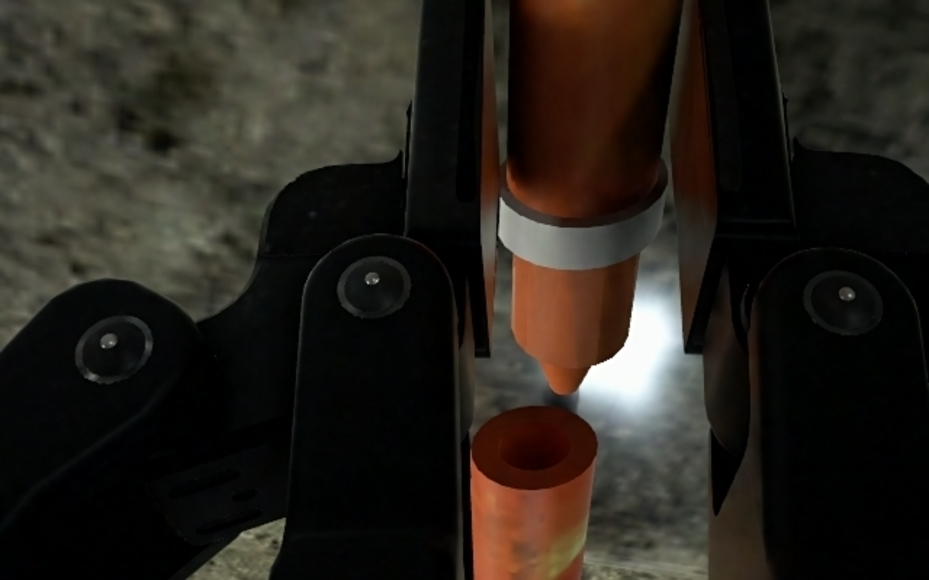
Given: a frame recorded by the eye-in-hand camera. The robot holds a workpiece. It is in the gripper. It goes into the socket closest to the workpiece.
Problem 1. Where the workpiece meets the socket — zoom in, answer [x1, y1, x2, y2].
[429, 80, 929, 580]
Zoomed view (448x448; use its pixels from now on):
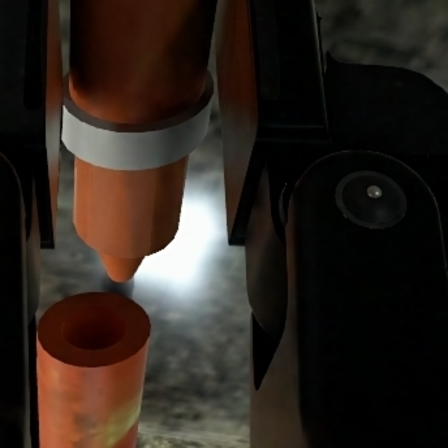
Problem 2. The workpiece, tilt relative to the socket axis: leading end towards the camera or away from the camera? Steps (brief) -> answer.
If it were straight, the workpiece would be seen about 50° from end-on
It's seen about 42° from end-on
Its back end leans 50 - 42 = 8° towards the camera, so its leading end points away from the camera
Final answer: away
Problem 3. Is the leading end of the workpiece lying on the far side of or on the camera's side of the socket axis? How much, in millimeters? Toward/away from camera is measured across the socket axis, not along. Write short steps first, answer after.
Leading end at (121, 272), socket at (94, 328)
Gap along the axis ≈ 15.2 mm
Pushed straight in, it lands at (115, 342)
Its miss has a component of 12.6 px towards the camera
Scale that way ≈ 4.21 px/mm
Offset = 12.6 / 4.21 = 3.0 mm
Final answer: camera's side, 3.0 mm
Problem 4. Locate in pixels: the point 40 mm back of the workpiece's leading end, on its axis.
(138, 60)
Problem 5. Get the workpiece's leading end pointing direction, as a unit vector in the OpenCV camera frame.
[0.02, 0.73, 0.68]
